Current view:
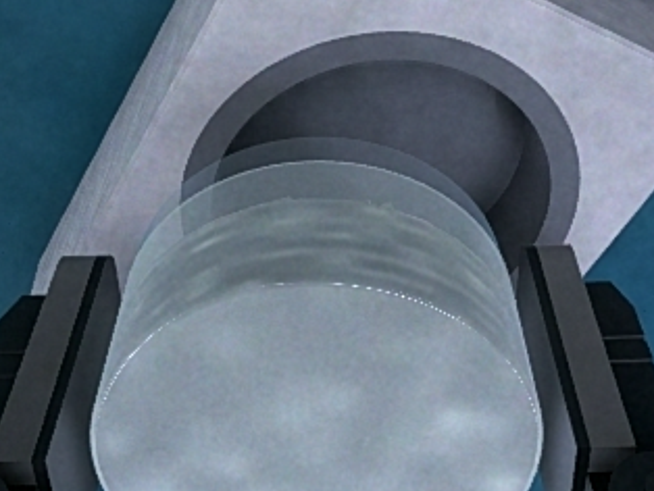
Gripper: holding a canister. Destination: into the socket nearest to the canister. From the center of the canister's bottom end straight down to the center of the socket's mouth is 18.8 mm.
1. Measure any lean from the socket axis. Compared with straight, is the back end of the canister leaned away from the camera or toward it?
Toward the camera
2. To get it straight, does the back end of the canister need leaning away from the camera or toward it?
Away from the camera
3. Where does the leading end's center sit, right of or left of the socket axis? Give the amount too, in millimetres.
Left, 12 mm
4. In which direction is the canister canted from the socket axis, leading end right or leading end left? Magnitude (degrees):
Right, 4°
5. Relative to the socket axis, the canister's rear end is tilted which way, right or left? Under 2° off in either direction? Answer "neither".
Left
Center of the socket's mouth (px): [382, 206]
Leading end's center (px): [320, 290]
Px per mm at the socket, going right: 5.9
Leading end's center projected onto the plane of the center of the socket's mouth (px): [313, 212]
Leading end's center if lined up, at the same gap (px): [397, 283]
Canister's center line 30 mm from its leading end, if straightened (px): [334, 456]
